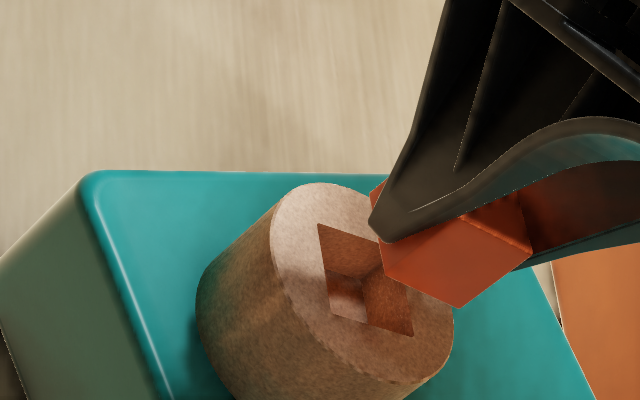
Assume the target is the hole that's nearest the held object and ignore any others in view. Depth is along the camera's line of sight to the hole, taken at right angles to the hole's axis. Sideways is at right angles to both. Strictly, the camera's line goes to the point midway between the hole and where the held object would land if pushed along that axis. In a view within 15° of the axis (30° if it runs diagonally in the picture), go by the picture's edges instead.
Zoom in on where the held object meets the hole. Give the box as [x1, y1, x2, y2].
[280, 170, 510, 400]
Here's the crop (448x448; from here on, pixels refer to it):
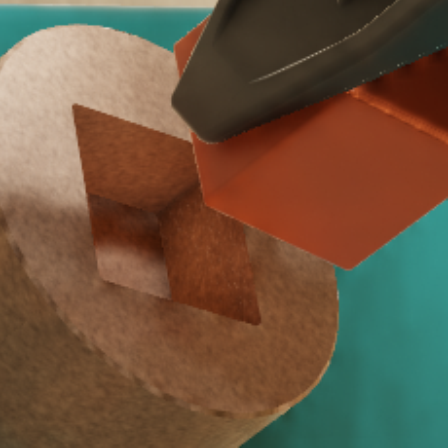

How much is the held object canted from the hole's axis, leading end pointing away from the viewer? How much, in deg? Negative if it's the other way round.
-6

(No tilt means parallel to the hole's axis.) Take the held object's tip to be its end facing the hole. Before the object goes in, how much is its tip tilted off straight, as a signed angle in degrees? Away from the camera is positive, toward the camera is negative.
-6°

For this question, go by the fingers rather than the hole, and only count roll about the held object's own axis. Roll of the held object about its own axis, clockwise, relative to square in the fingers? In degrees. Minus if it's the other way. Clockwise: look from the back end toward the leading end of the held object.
0

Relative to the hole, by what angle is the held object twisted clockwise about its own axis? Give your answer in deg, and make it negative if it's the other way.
+3

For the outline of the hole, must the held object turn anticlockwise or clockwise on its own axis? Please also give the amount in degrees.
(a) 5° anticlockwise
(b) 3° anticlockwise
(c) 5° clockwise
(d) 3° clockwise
b

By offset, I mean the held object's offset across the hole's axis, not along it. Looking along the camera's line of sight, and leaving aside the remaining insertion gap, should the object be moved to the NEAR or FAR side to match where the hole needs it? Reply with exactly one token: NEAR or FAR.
NEAR

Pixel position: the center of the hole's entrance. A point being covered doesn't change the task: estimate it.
(166, 214)

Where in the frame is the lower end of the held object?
(258, 159)

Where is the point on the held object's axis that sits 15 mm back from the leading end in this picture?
(331, 102)

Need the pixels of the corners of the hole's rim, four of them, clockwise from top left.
(71, 102), (229, 154), (262, 327), (99, 278)

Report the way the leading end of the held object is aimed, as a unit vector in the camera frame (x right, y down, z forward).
[-0.66, 0.55, 0.51]

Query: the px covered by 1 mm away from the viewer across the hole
4.2

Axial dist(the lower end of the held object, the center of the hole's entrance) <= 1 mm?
no

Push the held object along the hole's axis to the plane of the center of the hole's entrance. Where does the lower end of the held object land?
(191, 214)

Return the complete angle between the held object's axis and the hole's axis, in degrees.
6°
